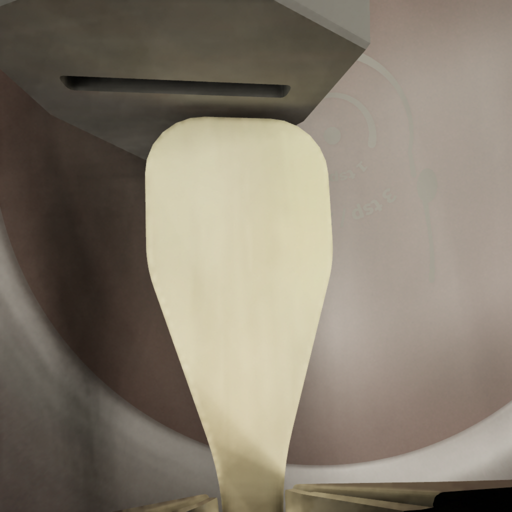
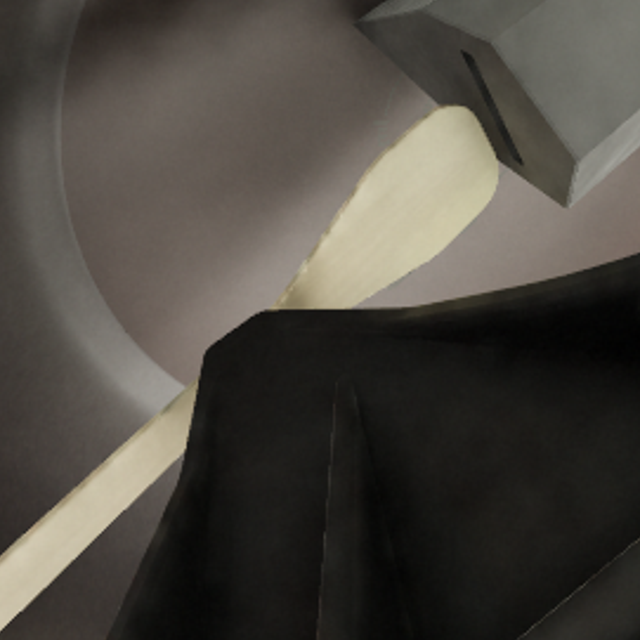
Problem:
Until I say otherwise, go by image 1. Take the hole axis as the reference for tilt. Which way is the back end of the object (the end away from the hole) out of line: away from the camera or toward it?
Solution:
Toward it
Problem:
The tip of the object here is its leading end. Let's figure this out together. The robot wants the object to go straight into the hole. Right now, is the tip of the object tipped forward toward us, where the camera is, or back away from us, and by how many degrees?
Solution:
Back away from us, 7.4 degrees.
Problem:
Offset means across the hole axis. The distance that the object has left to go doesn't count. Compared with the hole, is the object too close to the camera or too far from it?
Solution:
Too far
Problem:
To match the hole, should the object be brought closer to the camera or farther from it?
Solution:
Closer
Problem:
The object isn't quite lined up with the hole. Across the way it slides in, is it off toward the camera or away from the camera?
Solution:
away
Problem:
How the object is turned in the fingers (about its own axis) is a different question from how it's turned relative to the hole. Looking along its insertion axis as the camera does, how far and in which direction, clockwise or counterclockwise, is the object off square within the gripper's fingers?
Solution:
It's 5.6° clockwise off square in the fingers.
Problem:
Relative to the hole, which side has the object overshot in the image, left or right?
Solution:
Right
